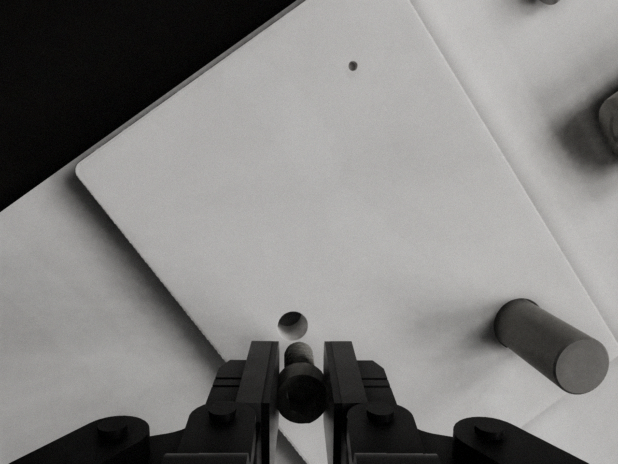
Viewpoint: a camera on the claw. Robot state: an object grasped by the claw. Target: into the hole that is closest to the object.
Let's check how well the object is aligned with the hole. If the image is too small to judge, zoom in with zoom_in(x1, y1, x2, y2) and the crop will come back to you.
zoom_in(250, 290, 380, 420)
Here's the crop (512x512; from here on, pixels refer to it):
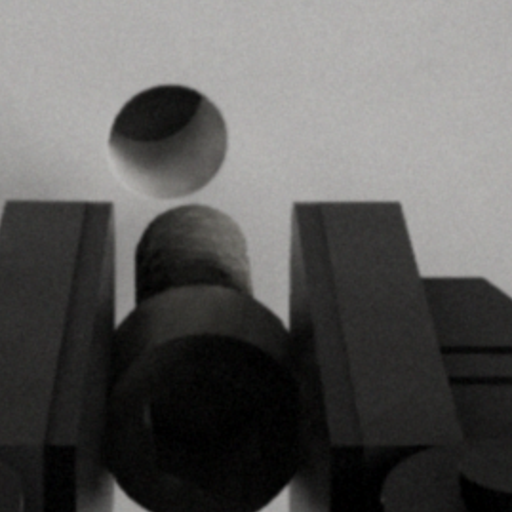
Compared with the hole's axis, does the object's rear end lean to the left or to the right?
left
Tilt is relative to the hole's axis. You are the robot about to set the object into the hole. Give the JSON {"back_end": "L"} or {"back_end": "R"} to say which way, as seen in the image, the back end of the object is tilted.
{"back_end": "L"}
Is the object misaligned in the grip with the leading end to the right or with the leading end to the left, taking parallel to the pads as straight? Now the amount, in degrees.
left, 2 degrees
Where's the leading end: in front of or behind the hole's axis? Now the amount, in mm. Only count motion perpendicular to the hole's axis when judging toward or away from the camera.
behind, 4.4 mm
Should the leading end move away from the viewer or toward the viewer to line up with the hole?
toward
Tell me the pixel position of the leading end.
(191, 257)
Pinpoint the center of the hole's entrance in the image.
(167, 143)
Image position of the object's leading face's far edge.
(209, 309)
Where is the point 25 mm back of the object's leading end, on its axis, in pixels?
(202, 408)
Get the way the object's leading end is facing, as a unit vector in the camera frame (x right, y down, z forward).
[-0.04, -0.18, 0.98]
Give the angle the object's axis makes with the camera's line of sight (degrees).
22 degrees
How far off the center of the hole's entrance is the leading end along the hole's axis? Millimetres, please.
12.4 mm
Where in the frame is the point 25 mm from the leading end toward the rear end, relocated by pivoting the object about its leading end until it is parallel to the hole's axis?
(241, 404)
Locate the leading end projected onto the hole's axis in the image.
(187, 197)
